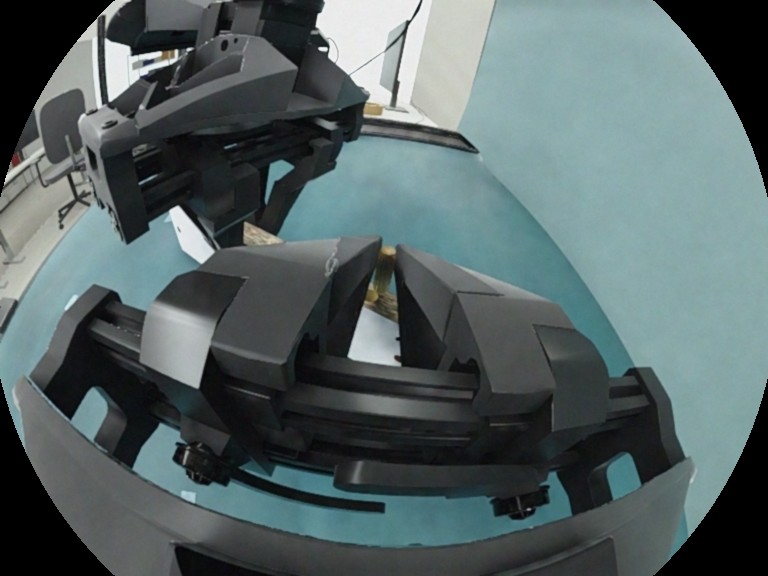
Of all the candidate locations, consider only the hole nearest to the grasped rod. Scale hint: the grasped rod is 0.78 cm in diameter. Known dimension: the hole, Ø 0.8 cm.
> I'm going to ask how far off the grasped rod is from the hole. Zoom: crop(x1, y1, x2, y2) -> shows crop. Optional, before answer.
crop(340, 220, 440, 320)
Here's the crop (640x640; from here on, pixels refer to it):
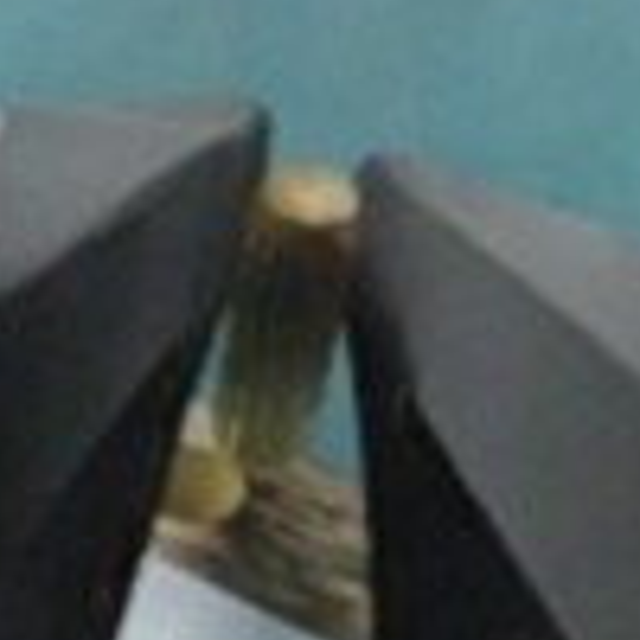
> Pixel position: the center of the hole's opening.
(188, 483)
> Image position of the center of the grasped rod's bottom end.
(258, 450)
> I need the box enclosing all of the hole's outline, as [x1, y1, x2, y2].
[135, 443, 242, 524]
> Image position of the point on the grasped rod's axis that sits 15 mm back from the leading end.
(288, 301)
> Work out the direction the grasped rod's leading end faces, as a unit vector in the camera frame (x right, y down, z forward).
[-0.15, 0.68, 0.72]
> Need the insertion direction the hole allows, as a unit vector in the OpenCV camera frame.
[-0.16, 0.68, 0.71]
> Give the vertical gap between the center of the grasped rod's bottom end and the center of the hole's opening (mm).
3 mm
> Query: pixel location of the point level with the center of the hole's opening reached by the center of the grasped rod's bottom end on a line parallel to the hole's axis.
(251, 480)
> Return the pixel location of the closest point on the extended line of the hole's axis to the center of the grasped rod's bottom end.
(194, 453)
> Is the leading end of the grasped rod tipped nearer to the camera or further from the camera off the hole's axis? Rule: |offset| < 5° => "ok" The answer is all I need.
ok
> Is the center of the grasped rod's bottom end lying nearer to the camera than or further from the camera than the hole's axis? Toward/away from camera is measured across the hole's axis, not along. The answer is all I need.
Further
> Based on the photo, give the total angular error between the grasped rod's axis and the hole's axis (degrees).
1°
